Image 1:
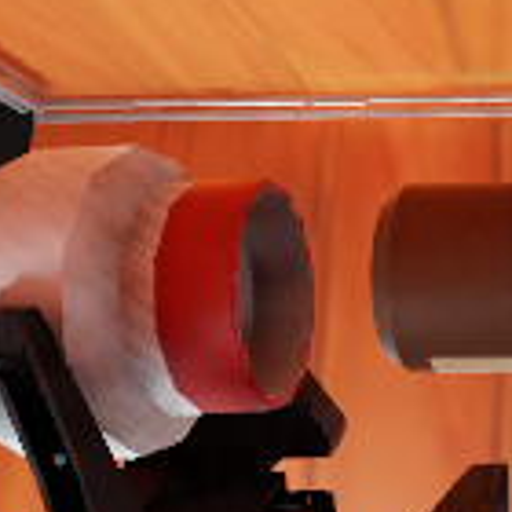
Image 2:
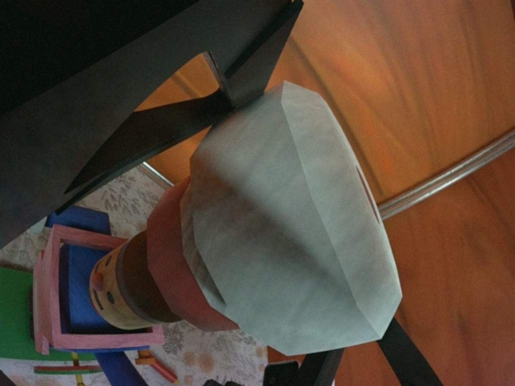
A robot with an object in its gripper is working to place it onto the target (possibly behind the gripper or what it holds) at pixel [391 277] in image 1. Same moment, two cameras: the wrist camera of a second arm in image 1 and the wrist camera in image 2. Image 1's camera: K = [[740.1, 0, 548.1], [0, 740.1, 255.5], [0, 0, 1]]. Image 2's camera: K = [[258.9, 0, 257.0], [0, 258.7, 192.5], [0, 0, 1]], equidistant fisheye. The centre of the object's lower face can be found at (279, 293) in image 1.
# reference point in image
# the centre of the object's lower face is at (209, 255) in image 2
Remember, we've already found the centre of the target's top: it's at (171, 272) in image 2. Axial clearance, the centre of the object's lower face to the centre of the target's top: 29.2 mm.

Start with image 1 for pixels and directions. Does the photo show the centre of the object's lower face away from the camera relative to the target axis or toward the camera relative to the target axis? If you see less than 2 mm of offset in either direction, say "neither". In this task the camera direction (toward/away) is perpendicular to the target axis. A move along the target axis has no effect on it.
Away
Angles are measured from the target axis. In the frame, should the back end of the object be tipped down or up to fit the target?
up
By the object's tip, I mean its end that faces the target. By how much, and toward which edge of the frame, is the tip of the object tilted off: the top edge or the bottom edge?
2.5° toward the top edge
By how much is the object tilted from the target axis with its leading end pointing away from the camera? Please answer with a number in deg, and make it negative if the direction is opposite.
2.4
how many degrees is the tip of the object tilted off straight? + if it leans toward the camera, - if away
-2.4°
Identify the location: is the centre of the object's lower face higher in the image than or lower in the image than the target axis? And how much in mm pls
3.9 mm lower
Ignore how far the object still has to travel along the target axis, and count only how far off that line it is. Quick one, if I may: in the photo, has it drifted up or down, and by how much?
Down, 3.9 mm
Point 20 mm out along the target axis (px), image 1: (311, 277)
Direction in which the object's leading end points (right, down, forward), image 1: [1.00, -0.05, 0.01]
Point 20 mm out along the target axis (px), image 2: (200, 259)
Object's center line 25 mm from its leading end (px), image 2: (265, 235)
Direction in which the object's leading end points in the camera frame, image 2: [-0.82, 0.38, 0.42]
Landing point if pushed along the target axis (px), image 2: (163, 274)
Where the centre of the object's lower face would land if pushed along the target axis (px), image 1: (394, 292)
